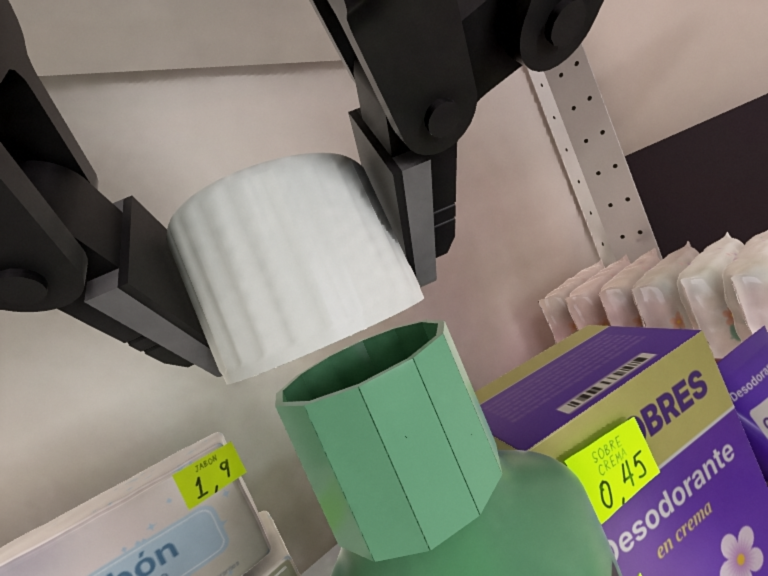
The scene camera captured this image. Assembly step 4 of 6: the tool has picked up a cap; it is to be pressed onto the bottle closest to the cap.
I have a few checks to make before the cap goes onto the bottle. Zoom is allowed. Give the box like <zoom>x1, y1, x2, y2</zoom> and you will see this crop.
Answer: <zoom>170, 30, 560, 420</zoom>
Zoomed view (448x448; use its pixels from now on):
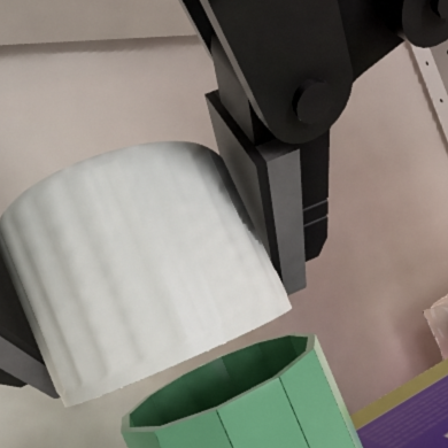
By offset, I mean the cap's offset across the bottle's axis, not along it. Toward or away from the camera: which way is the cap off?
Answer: Away from the camera
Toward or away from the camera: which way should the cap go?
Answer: Toward the camera
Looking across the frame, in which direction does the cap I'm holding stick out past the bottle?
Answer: To the left.
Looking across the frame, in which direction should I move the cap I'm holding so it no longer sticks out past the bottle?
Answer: To the right.
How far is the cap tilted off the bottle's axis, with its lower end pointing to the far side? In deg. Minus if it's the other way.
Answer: -5
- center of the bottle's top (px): [219, 375]
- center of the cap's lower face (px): [184, 354]
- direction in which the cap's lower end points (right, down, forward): [0.40, 0.92, -0.02]
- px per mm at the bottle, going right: 5.6
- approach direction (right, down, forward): [0.39, 0.92, 0.06]
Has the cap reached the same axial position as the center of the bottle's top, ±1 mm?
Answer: no
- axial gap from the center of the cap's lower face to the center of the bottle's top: 5.5 mm
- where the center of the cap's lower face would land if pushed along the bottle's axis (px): [196, 381]
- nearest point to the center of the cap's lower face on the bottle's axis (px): [207, 347]
